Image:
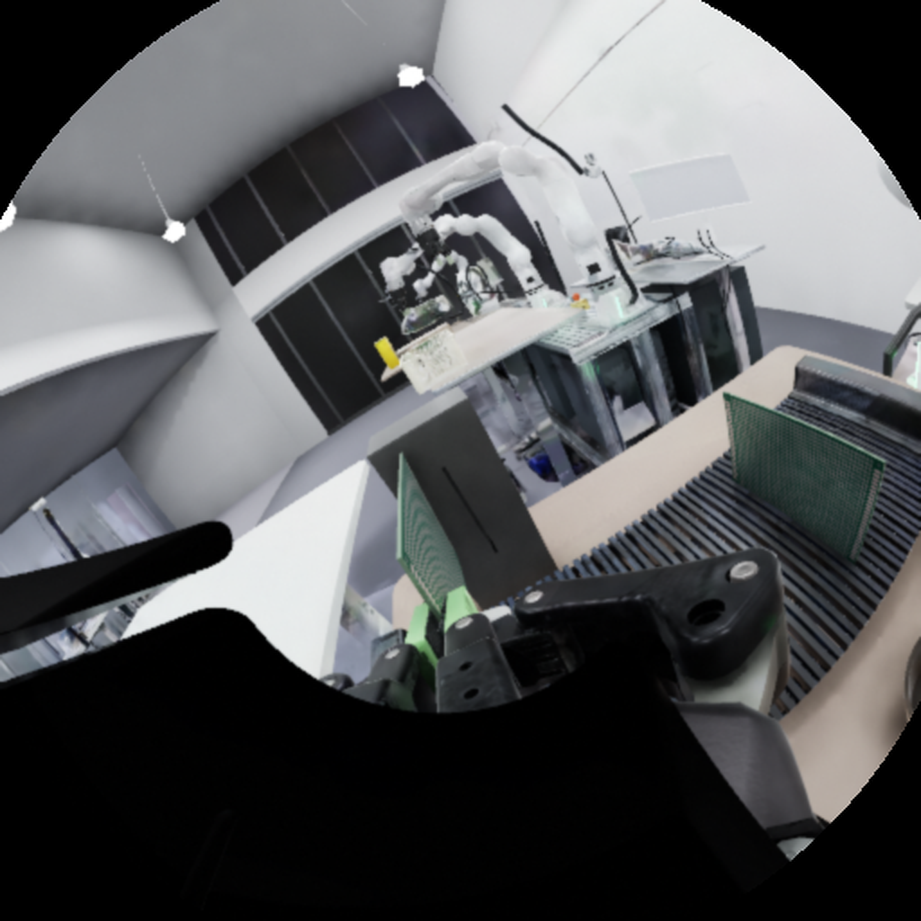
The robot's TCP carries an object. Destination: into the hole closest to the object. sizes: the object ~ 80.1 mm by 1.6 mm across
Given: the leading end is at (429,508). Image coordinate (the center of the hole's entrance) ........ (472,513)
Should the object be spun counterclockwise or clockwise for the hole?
Counterclockwise
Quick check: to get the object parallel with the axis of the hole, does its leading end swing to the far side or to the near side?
Near side
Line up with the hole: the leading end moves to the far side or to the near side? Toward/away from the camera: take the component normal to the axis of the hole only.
Far side
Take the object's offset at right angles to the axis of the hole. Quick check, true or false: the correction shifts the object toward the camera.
False
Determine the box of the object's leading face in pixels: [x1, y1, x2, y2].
[399, 452, 457, 556]
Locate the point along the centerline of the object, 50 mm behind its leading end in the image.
(437,546)
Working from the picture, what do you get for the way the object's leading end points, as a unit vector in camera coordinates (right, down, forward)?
[-0.15, -0.27, 0.95]
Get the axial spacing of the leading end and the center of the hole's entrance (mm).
6.3 mm
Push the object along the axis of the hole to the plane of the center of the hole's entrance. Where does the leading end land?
(429,503)
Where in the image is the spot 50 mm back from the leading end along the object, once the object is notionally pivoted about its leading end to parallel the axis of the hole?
(439,555)
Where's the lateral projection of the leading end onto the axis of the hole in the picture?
(474,518)
